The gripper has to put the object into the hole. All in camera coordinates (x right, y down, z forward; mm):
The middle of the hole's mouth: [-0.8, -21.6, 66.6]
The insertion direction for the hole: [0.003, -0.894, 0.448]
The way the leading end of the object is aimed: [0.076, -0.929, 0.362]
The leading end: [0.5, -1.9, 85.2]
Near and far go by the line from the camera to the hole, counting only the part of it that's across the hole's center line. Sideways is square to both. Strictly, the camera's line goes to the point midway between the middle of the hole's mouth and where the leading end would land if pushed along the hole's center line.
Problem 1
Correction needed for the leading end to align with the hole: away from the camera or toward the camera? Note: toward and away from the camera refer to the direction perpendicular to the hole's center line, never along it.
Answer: toward
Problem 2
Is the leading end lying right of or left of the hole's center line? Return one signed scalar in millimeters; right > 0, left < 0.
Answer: 1.4
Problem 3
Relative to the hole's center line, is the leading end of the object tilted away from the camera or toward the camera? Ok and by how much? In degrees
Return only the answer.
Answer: toward, 5°
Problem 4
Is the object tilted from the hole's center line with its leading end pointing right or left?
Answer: right
